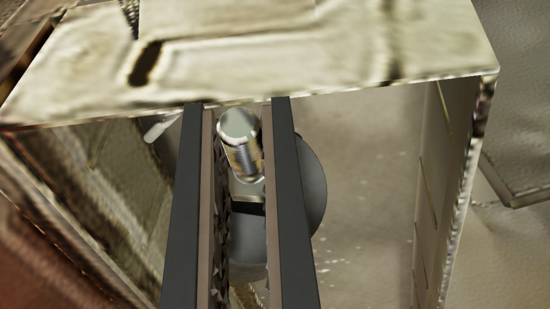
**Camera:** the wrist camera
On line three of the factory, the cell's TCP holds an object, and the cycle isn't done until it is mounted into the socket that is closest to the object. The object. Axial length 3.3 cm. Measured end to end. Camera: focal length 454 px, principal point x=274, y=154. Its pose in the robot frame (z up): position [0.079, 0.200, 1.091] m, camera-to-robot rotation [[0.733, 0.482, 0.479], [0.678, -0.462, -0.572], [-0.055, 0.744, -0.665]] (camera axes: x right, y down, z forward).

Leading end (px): x=252, y=176
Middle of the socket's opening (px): x=253, y=186
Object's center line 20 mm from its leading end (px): x=244, y=147
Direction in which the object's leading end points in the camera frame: [0.06, 0.40, 0.92]
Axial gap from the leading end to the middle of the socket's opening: 8.1 mm
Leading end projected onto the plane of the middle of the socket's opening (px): x=250, y=185
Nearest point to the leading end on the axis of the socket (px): x=256, y=177
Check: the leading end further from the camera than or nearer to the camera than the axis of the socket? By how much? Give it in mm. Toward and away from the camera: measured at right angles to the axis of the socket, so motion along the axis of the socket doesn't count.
0.0 mm
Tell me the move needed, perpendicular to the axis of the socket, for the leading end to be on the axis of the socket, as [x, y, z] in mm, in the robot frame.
[0.9, 0.5, 0.2]
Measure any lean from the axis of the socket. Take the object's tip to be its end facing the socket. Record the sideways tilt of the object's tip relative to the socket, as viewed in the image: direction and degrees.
Right, 11°
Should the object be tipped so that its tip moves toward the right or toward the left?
Its tip should move toward the left.
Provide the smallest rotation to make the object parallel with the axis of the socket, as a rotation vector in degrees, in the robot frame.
[-3, 3, -11]
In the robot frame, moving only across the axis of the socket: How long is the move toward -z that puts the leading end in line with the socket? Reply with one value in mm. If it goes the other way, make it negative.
-0.2
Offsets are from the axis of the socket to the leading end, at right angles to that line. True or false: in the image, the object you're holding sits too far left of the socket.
True
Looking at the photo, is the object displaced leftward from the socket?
Yes
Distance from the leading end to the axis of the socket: 1.0 mm
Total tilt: 11°
